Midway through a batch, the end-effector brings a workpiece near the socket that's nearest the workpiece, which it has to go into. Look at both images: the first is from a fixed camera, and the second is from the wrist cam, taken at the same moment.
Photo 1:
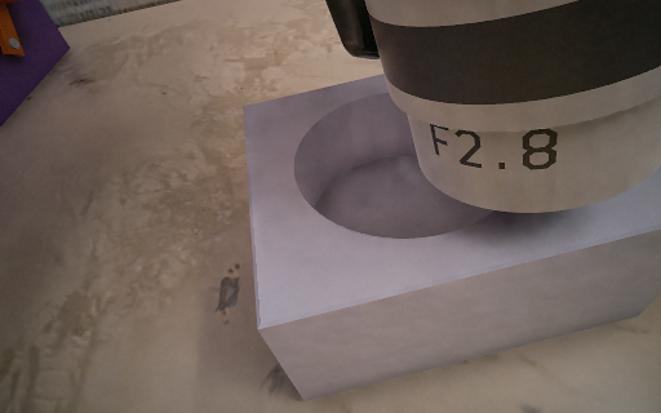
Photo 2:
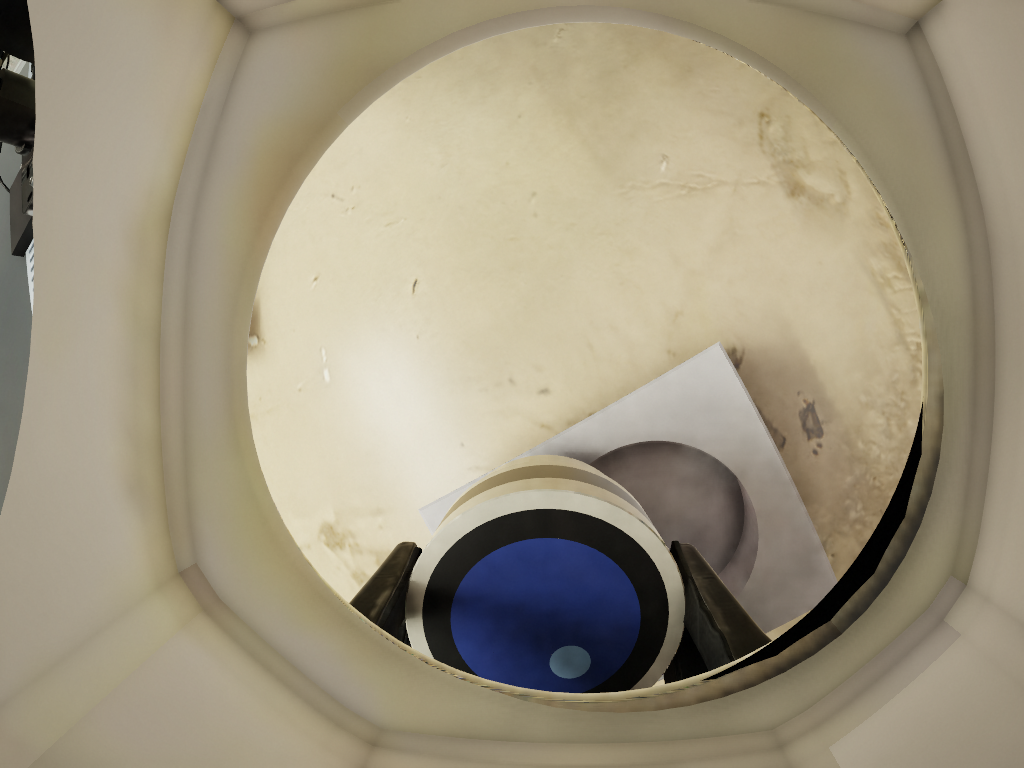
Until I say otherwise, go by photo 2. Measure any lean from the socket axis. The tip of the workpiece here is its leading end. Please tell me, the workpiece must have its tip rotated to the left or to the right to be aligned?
To the right.

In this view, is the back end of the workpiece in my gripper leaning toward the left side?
No

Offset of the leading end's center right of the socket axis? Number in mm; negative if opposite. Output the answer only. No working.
-29

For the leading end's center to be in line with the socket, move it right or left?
right
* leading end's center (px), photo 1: (527, 136)
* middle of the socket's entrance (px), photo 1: (401, 151)
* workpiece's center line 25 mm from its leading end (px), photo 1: (526, 24)
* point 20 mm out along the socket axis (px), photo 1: (400, 85)
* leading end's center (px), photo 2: (545, 542)
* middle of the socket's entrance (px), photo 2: (654, 545)
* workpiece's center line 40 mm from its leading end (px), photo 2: (545, 610)
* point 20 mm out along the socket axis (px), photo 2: (652, 570)
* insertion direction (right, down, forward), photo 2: [0.28, -0.02, 0.96]
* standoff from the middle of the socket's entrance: 10 mm
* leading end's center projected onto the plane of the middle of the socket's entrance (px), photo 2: (553, 531)
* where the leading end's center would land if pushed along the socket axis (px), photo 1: (517, 170)
